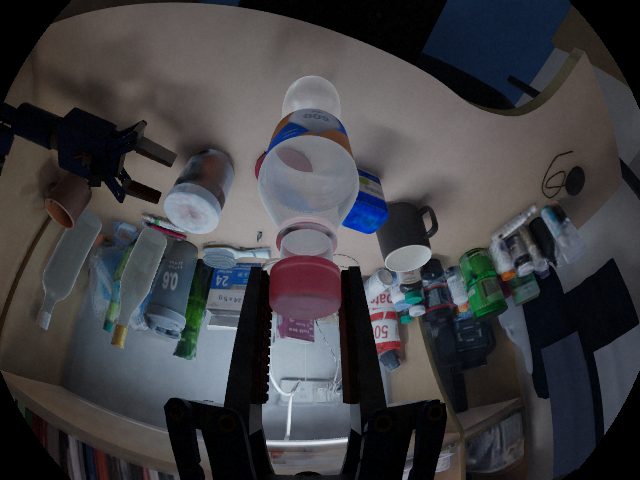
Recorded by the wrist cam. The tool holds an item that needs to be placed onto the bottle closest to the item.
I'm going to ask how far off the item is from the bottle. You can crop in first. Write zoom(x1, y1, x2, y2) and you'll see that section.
zoom(250, 210, 360, 320)
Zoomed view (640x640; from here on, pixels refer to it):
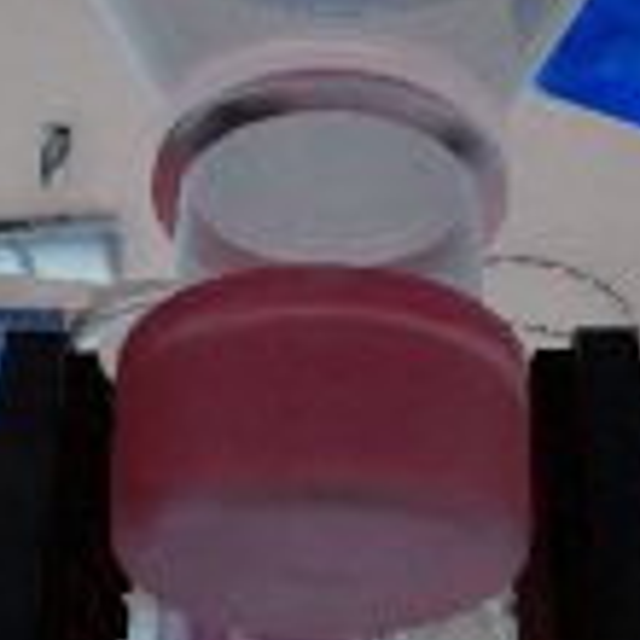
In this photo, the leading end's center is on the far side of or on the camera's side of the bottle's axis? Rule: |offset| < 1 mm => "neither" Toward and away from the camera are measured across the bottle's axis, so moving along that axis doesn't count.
camera's side
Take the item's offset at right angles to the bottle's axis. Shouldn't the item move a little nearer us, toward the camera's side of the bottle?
No
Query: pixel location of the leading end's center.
[322, 374]
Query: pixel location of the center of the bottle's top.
[326, 348]
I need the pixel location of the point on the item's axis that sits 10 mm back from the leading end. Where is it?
[321, 492]
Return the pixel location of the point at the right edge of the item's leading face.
[526, 376]
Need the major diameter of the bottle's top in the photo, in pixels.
318
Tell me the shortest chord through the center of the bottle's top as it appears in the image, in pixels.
163
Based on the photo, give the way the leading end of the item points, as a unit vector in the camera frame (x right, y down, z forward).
[-0.02, -0.79, 0.62]
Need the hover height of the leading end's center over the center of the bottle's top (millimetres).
5.2
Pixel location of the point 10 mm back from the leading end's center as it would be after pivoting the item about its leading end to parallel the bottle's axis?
[320, 491]
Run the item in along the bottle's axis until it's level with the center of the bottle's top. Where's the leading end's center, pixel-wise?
[323, 318]
